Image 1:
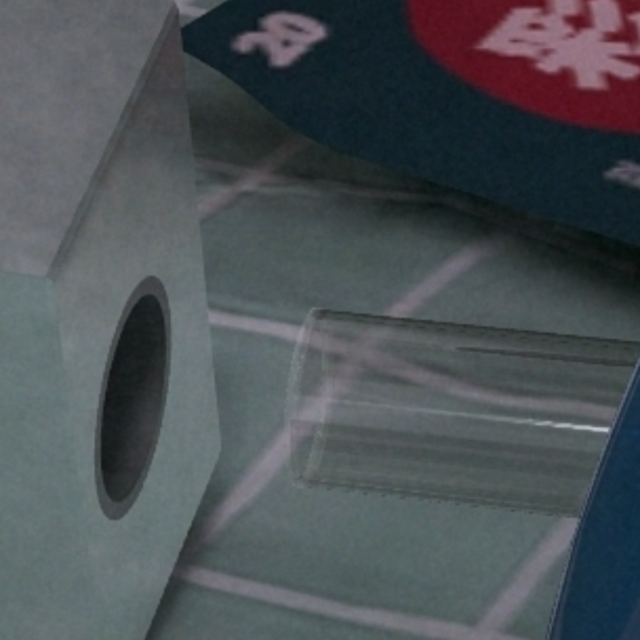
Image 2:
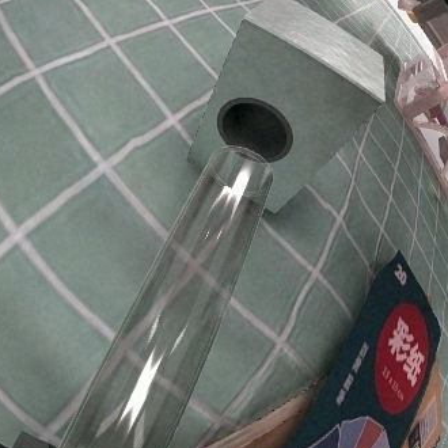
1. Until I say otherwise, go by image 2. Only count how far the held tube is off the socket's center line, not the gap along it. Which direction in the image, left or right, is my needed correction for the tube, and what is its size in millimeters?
Left, 2.5 mm
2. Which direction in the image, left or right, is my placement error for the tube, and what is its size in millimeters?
Right, 2.5 mm
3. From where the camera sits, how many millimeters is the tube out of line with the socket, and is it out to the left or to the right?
2.5 mm, to the right
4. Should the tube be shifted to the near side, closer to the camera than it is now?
No
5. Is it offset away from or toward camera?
Toward
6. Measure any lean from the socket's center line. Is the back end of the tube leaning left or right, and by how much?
Right, 4°
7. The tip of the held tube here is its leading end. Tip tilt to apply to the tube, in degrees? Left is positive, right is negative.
-4°
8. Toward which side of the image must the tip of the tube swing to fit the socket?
Right
